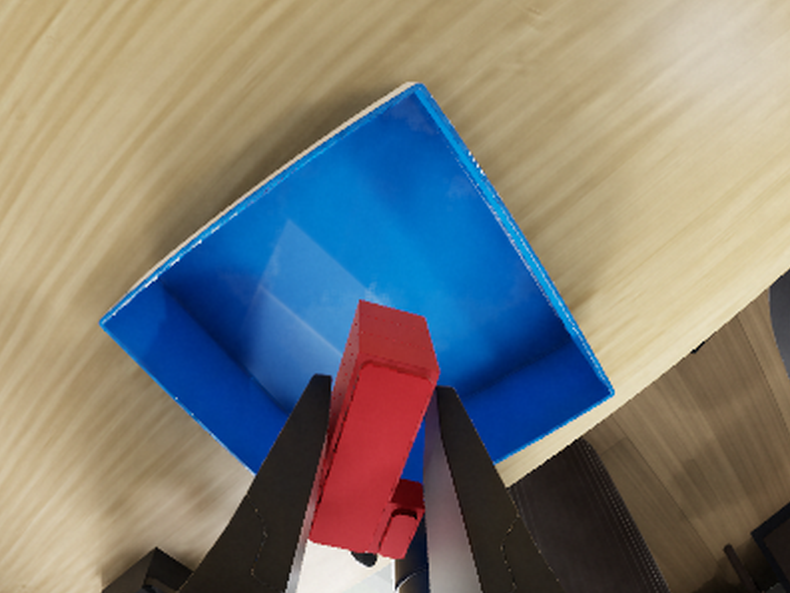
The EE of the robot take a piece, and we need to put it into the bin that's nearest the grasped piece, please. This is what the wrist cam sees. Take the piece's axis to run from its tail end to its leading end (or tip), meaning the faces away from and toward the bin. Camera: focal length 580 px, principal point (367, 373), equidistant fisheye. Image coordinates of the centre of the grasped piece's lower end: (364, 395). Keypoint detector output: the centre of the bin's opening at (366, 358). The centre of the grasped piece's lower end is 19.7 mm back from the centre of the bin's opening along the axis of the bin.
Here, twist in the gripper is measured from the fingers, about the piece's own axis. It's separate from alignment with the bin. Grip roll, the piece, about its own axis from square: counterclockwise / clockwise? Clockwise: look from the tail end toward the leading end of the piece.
clockwise
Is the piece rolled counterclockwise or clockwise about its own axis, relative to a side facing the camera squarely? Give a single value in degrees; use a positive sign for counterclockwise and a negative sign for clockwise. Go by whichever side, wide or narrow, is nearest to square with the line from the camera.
-16
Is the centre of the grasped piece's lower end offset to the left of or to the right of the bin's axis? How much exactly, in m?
left, 0.0005 m
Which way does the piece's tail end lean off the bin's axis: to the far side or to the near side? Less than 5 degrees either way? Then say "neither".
neither
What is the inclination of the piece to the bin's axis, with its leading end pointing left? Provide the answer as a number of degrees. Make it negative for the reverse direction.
0
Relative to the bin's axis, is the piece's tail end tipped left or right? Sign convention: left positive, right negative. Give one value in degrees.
0
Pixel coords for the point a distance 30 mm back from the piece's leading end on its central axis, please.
(364, 468)
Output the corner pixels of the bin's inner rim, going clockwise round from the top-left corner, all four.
(104, 323), (411, 76), (611, 393), (336, 547)
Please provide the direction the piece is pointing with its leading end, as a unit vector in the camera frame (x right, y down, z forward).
[-0.01, -0.45, 0.89]
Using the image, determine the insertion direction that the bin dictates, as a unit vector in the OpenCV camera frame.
[-0.01, -0.50, 0.87]
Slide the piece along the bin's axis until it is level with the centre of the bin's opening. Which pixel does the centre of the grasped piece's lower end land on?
(364, 357)
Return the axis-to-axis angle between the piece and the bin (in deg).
3 degrees
